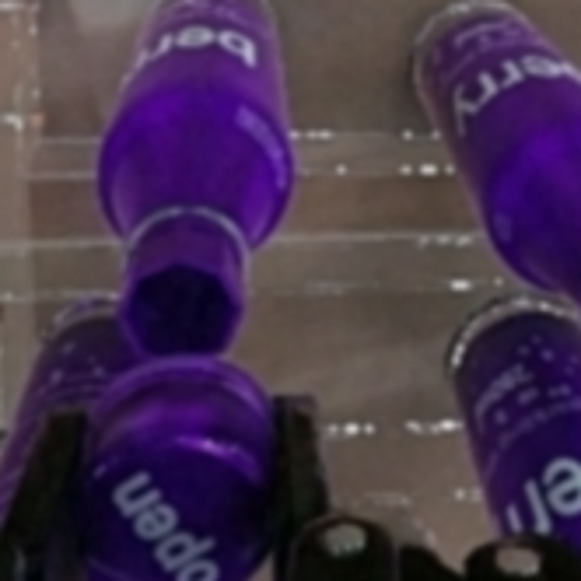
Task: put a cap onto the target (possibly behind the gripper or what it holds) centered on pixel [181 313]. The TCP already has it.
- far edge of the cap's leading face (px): (175, 528)
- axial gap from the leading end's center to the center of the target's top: 41.4 mm
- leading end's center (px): (183, 442)

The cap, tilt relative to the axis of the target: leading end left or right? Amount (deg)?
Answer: right, 0.8°
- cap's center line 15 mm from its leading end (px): (176, 515)
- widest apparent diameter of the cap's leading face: 197 px
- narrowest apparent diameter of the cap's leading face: 173 px
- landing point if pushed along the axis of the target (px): (196, 294)
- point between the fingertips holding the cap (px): (184, 468)

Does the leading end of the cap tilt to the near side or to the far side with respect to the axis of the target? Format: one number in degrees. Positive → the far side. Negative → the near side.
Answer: 1.4

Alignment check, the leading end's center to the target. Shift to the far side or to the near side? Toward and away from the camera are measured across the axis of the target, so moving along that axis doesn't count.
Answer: far side

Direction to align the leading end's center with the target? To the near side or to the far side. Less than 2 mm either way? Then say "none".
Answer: far side
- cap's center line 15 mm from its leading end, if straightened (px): (177, 518)
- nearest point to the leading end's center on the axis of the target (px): (164, 465)
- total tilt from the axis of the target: 1.6°
